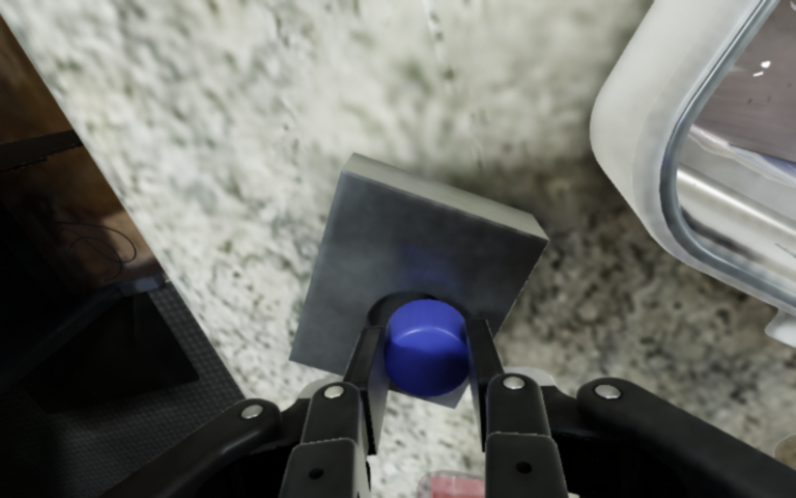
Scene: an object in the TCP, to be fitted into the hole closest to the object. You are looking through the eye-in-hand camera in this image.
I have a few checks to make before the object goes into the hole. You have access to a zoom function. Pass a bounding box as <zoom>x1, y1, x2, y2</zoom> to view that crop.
<zoom>300, 180, 560, 440</zoom>
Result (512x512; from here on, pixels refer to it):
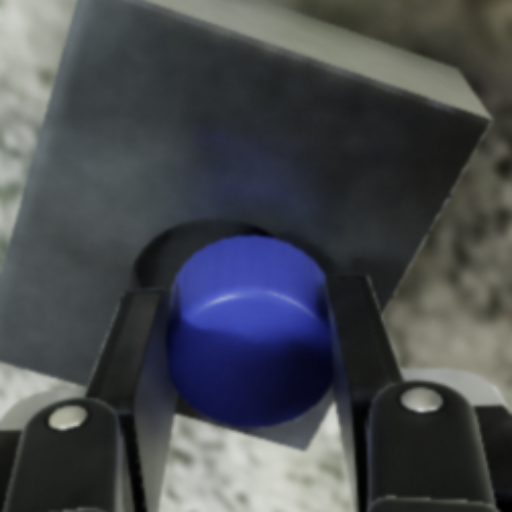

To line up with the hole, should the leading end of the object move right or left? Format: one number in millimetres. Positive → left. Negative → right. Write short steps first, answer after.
Leading end at [250, 306], hole at [217, 294]
Gap along the axis ≈ 7.3 mm
Pushed straight in, it lands at [250, 283]
Its miss has a component of 33.3 px right
Scale that way ≈ 5.04 px/mm
Offset = 33.3 / 5.04 = 6.6 mm
Final answer: 6.6

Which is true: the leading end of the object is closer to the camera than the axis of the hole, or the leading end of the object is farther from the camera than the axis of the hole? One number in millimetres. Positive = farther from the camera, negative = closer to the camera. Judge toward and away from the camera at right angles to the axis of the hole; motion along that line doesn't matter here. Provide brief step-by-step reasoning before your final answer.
Leading end at [250, 306], hole at [217, 294]
Gap along the axis ≈ 7.3 mm
Pushed straight in, it lands at [250, 283]
Its miss has a component of 12.4 px closer to the camera
Scale that way ≈ 4.11 px/mm
Offset = 12.4 / 4.11 = 3.0 mm
Final answer: -3.0

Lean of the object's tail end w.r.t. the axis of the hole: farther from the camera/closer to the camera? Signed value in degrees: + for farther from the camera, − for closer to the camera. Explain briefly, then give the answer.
Leading end at [250, 306]
10 mm back along its center line: [251, 339]
If it were straight, that would be at [251, 341]
The difference has a component of 1.8 px closer to the camera
At about 4.44 px/mm, that's 1.8 / 4.44 = 0.4 mm
Its tail end leans asin(0.4 / 10) = 2° that way, so its leading end points farther from the camera
Final answer: -2
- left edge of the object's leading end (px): [169, 303]
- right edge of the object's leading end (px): [333, 309]
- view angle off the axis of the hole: 37°
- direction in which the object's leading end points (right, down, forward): [0.06, -0.40, 0.92]
